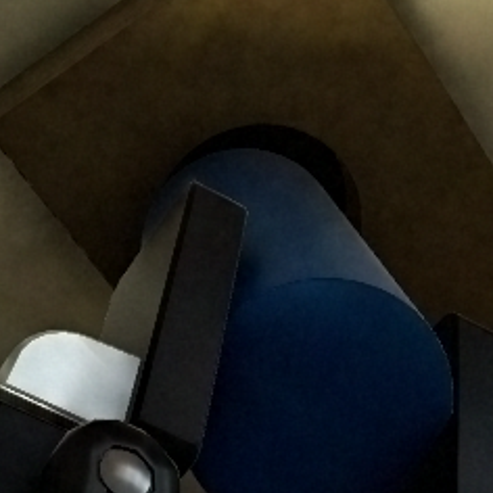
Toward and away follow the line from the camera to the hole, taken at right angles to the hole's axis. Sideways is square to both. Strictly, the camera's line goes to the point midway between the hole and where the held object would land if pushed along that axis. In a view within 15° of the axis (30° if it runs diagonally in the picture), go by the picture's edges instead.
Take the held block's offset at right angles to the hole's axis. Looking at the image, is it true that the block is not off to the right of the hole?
Yes
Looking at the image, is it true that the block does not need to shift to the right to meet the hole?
No
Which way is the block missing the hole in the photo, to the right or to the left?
It's missing it to the left.
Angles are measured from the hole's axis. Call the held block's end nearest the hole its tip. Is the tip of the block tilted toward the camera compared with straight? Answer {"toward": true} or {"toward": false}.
{"toward": false}
